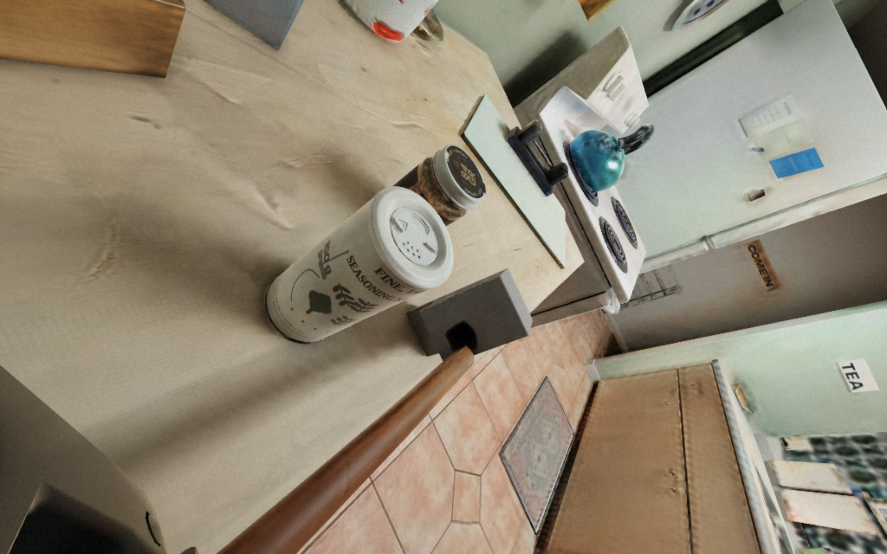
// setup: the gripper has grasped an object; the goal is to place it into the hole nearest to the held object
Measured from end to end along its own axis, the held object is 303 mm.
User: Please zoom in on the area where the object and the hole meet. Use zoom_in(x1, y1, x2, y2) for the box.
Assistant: zoom_in(410, 300, 520, 410)
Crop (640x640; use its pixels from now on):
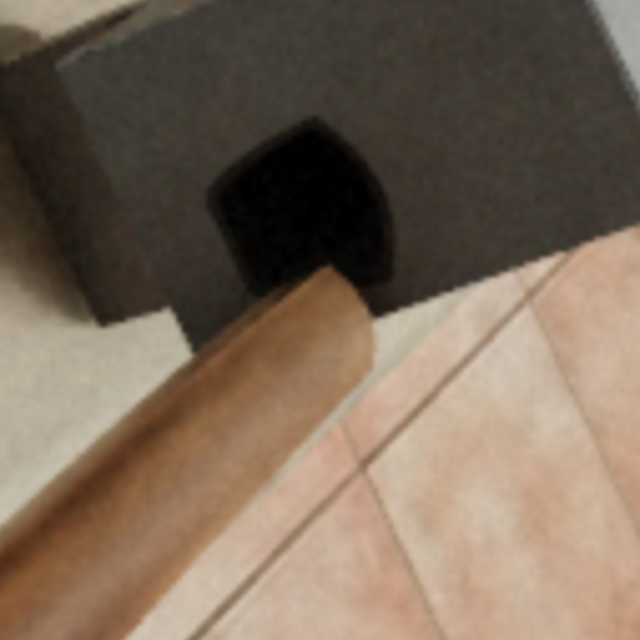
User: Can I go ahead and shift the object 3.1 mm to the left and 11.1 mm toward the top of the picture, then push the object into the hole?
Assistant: Not yet. Swing the object's tail end 11° to the right and 4° toward the top of the picture, pivoting on its leading end. Then make that move, and slide it straight in.
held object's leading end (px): (322, 322)
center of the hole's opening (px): (303, 217)
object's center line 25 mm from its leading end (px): (214, 422)
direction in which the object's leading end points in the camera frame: [0.49, -0.21, 0.84]
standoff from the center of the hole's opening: 2.9 mm
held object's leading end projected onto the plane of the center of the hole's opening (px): (328, 312)
